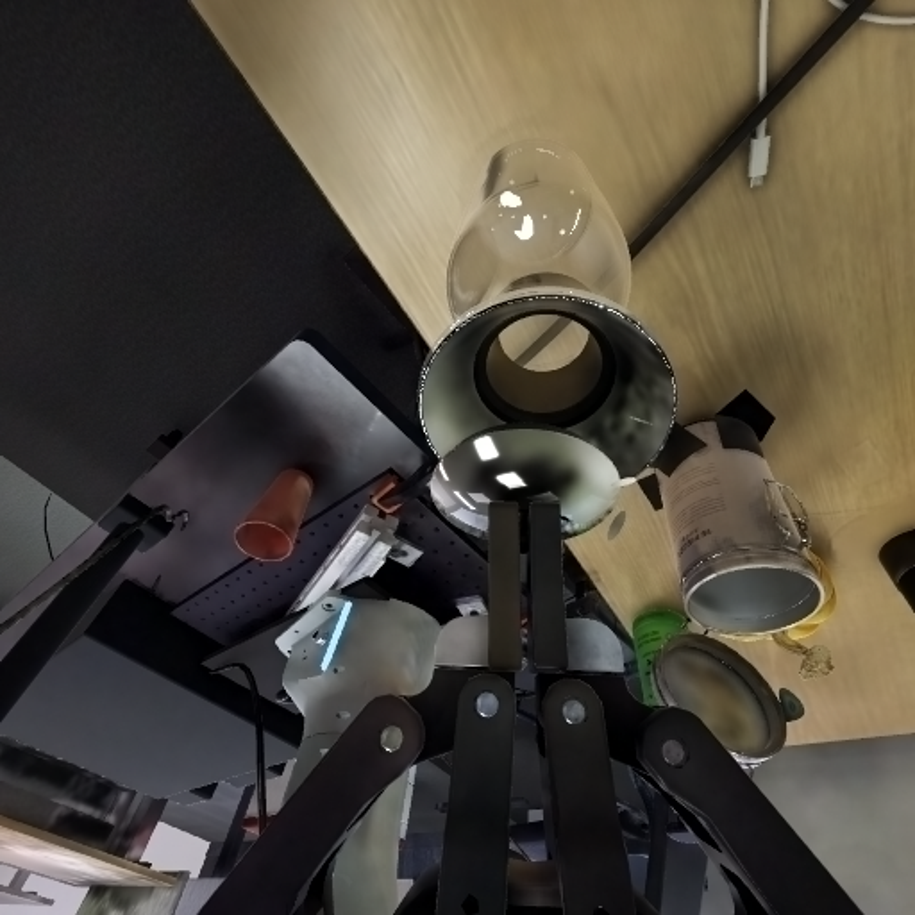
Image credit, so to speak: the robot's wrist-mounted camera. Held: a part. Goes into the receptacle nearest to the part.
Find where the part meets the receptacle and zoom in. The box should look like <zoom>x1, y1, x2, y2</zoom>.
<zoom>290, 110, 790, 610</zoom>
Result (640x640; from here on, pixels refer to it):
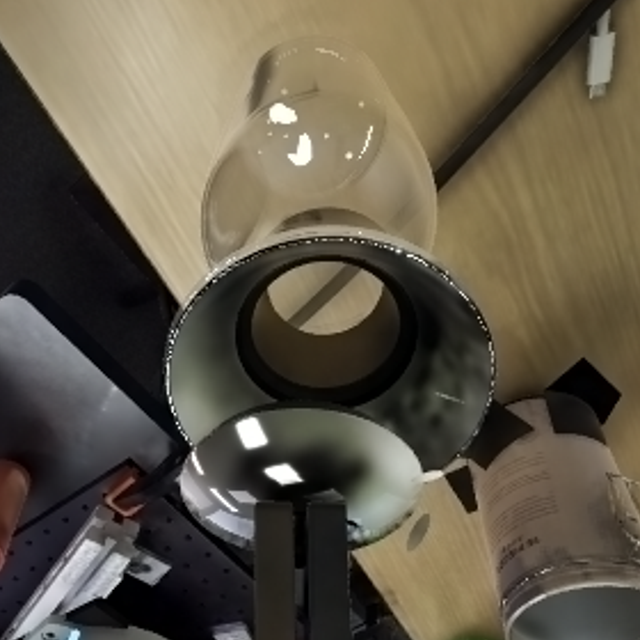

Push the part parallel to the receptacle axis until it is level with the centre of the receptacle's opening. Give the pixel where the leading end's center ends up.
(300, 389)

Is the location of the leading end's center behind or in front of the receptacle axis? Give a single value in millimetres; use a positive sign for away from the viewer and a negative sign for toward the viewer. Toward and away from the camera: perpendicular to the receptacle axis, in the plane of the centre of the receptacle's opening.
-0.9

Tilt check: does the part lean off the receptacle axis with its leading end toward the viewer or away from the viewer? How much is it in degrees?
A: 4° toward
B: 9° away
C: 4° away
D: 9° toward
D

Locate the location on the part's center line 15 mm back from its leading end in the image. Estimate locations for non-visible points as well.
(299, 523)

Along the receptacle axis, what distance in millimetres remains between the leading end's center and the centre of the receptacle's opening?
29.6 mm

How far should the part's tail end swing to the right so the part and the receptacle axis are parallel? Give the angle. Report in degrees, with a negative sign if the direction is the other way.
-1

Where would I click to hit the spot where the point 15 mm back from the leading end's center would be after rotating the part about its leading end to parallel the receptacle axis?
(297, 515)

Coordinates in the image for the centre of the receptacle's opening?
(322, 392)

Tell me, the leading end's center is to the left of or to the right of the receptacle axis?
Left

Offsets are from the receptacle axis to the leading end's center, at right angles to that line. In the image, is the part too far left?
Yes

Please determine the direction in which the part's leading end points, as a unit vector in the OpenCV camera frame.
[0.08, -0.75, 0.65]

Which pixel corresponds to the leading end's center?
(298, 466)
